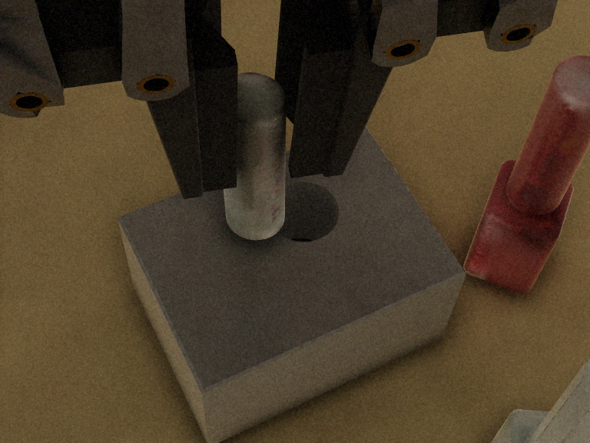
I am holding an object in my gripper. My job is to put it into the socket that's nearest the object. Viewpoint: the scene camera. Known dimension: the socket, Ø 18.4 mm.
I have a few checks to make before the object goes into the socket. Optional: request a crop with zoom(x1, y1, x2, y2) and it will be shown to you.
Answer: zoom(150, 40, 420, 310)
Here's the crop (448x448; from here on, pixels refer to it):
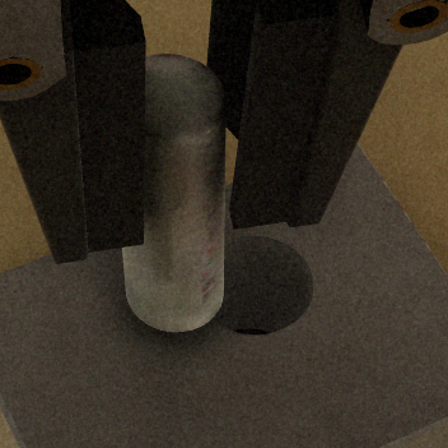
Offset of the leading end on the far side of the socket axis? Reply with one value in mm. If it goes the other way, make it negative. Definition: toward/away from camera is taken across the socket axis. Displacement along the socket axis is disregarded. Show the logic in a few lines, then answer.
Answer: Leading end at (175, 296), socket at (254, 284)
Gap along the axis ≈ 3.0 mm
Pushed straight in, it lands at (175, 306)
Its miss has a component of 25.6 px towards the camera
Scale that way ≈ 5.46 px/mm
Offset = 25.6 / 5.46 = 4.7 mm
So: -4.7
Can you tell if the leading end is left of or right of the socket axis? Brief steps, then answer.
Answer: Leading end at (175, 296), socket at (254, 284)
Gap along the axis ≈ 3.0 mm
Pushed straight in, it lands at (175, 306)
Its miss has a component of 78.7 px left
Scale that way ≈ 6.44 px/mm
Offset = 78.7 / 6.44 = 12.2 mm
So: left
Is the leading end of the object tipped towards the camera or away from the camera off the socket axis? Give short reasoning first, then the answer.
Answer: If it were straight, the object would be seen about 32° from end-on
It's seen about 34° from end-on
Its top leans 34 - 32 = 2° away from the camera, so its leading end points towards the camera
So: towards
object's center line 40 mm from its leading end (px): (174, 126)
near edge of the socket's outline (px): (253, 335)
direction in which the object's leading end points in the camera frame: [-0.03, 0.55, 0.83]
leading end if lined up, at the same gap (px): (255, 273)
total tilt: 2 deg
